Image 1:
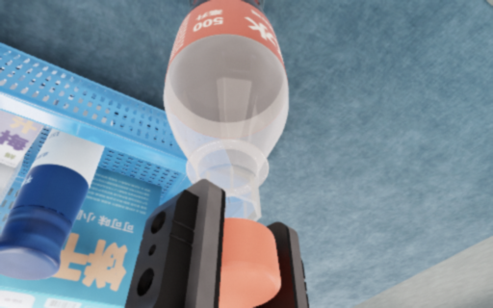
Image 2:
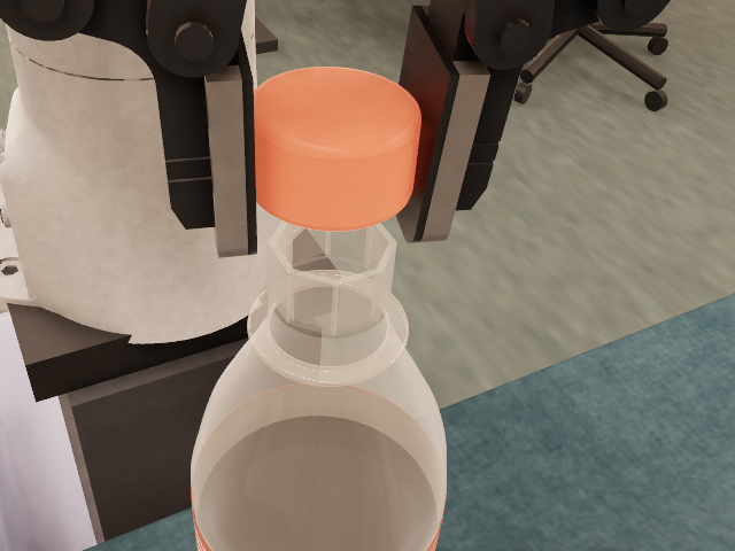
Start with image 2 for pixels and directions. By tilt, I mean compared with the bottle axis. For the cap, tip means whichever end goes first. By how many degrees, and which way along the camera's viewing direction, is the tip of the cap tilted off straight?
2° toward the camera
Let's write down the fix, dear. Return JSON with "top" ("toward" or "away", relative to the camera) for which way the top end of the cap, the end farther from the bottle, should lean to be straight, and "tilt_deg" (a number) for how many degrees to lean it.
{"top": "toward", "tilt_deg": 2}
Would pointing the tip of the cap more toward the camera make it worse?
Yes
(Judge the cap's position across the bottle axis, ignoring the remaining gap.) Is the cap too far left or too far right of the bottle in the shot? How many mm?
Left, 1 mm
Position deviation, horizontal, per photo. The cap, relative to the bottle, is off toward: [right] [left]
Left
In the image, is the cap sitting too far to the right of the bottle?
No
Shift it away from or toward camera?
Toward
